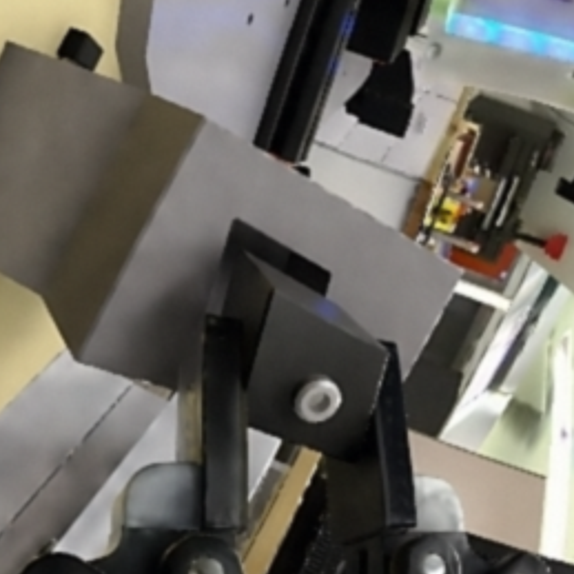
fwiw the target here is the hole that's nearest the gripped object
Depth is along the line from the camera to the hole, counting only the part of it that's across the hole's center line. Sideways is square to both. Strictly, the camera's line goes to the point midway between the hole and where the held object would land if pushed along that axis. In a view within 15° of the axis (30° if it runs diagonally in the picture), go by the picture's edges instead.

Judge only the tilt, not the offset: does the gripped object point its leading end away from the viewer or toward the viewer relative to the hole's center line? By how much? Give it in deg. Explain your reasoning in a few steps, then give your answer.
Leading end at (278, 332)
20 mm back along its center line: (309, 373)
If it were straight, that would be at (336, 379)
The difference has a component of 20.7 px toward the viewer
At about 3.71 px/mm, that's 20.7 / 3.71 = 5.6 mm
Its tail end leans asin(5.6 / 20) = 16° that way, so its leading end points away from the viewer
=> Away, 16°
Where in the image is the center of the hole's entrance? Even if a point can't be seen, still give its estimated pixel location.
(269, 311)
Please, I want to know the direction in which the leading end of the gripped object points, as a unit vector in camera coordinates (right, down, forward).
[-0.32, -0.14, 0.94]
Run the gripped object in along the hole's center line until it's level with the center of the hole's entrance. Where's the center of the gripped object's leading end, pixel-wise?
(262, 318)
